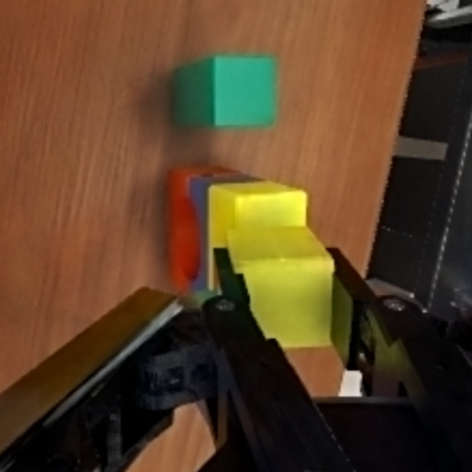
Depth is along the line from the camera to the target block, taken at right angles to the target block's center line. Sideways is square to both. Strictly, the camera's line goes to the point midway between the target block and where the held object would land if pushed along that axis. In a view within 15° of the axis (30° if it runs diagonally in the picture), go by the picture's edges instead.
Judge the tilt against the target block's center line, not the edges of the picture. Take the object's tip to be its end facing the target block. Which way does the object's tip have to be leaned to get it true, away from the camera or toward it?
Toward

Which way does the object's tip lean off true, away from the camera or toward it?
Away

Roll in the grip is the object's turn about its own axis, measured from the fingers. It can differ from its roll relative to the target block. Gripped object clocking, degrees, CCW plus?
+3°

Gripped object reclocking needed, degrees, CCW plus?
-3°

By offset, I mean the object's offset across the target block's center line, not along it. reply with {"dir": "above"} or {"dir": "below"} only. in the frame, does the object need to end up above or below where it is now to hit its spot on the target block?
{"dir": "below"}

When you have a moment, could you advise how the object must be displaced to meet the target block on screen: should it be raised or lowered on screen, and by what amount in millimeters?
Lowered, 1.8 mm

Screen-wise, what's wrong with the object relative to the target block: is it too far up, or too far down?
It's too far up on the screen.

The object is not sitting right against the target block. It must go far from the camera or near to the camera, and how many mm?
Far from the camera, by 8.1 mm.

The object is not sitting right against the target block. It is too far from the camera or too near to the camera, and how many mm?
Too near to the camera, by 8.1 mm.

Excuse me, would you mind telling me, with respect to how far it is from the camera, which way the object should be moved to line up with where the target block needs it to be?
Farther from the camera

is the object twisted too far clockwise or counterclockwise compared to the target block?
counterclockwise

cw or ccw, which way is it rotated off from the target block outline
ccw

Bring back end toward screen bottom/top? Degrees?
Toward screen top, 14°
